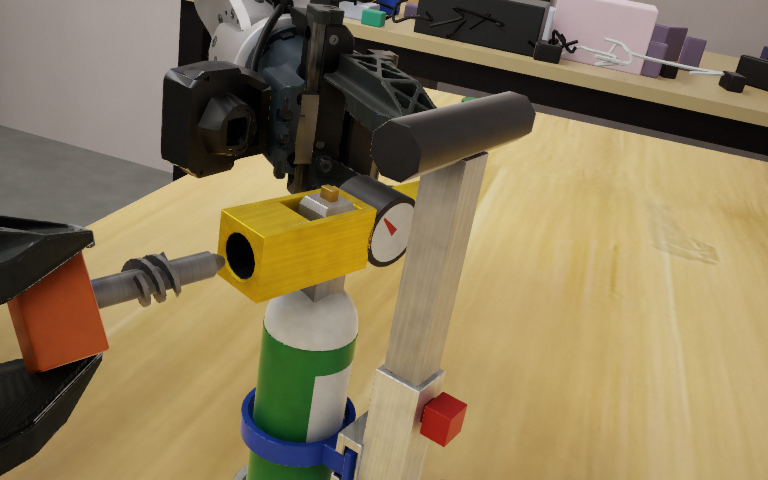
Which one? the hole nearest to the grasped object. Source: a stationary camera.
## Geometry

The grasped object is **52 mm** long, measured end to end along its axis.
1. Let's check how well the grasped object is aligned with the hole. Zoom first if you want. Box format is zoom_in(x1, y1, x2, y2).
zoom_in(110, 200, 320, 410)
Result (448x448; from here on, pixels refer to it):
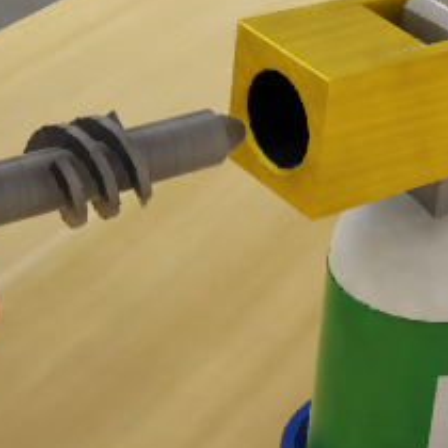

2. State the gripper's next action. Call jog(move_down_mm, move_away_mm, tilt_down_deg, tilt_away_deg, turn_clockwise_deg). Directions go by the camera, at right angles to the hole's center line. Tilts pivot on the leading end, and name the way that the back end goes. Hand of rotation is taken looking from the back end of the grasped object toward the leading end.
jog(0.0, 1.9, 0, -1, 0)
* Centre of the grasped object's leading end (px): (242, 129)
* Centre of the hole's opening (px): (274, 119)
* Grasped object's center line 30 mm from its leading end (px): (8, 190)
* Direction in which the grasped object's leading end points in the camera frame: [0.70, -0.21, 0.68]
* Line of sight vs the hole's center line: 57.0°
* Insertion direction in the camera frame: [0.69, -0.21, 0.69]

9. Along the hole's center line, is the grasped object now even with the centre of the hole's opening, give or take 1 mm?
No
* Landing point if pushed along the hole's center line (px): (283, 117)
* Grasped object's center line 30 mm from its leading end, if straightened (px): (11, 192)
